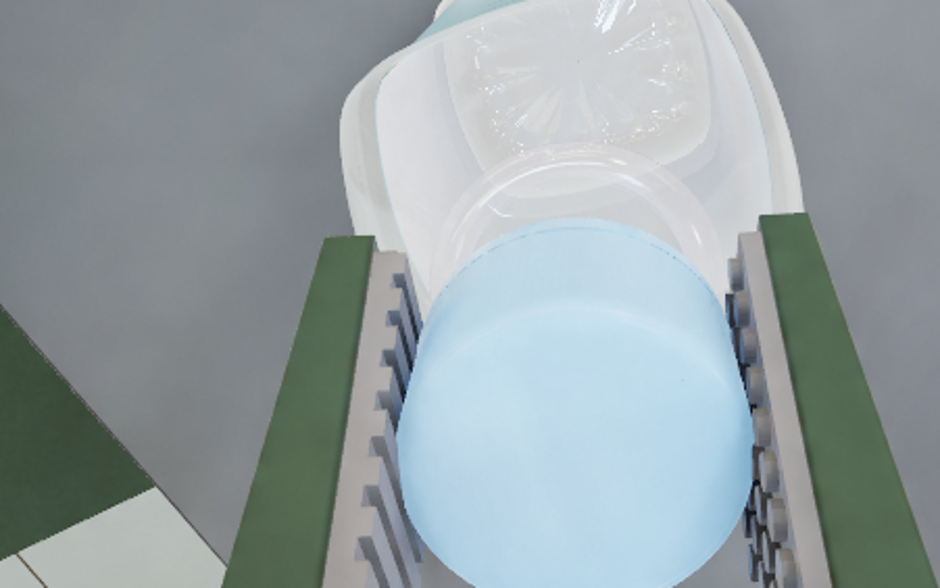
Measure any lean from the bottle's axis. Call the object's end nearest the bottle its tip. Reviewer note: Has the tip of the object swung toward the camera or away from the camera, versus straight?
The tip has swung 3° toward the camera.
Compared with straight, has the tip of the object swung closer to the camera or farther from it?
closer
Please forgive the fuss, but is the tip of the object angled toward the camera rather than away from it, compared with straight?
Yes
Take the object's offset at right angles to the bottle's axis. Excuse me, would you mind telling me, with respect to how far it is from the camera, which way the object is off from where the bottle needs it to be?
Too far from the camera
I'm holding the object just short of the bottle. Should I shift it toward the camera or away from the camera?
I should shift it toward the camera.
